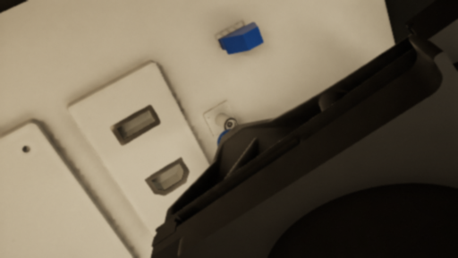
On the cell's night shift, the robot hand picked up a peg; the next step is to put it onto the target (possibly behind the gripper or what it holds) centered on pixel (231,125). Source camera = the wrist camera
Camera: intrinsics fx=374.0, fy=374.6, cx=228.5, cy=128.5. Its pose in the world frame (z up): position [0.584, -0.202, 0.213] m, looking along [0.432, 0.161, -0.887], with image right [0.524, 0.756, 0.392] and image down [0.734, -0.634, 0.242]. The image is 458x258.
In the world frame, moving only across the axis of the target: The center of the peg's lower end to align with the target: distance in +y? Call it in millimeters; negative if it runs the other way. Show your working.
Move right ≈ 6.7 mm, along [0.57, 0.82, 0.00]
Move down in the image ≈ -5.2 mm, along [0.82, -0.57, 0.00]
y: 6.7 × 0.82 + -5.2 × -0.57 = 8.5 mm
Answer: +8.5
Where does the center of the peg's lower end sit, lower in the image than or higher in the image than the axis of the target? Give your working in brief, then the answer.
Leading end at (229, 141), target at (231, 125)
Gap along the axis ≈ 13.5 mm
Pushed straight on, it lands at (220, 135)
Its miss has a component of 8.8 px down in the image
Scale that way ≈ 1.7 px/mm
Offset = 8.8 / 1.7 = 5.2 mm
Answer: lower
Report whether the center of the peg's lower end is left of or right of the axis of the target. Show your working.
Leading end at (229, 141), target at (231, 125)
Gap along the axis ≈ 13.5 mm
Pushed straight on, it lands at (220, 135)
Its miss has a component of 10.9 px left
Scale that way ≈ 1.64 px/mm
Offset = 10.9 / 1.64 = 6.6 mm
Answer: left
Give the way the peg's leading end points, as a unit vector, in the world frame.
[0.07, 0.06, -1.00]
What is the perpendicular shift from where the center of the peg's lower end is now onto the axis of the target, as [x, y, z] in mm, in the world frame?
[-0.5, 8.4, 0.0]
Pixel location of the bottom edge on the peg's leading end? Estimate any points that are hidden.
(230, 155)
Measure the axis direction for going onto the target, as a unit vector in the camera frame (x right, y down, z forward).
[-0.39, -0.24, 0.89]
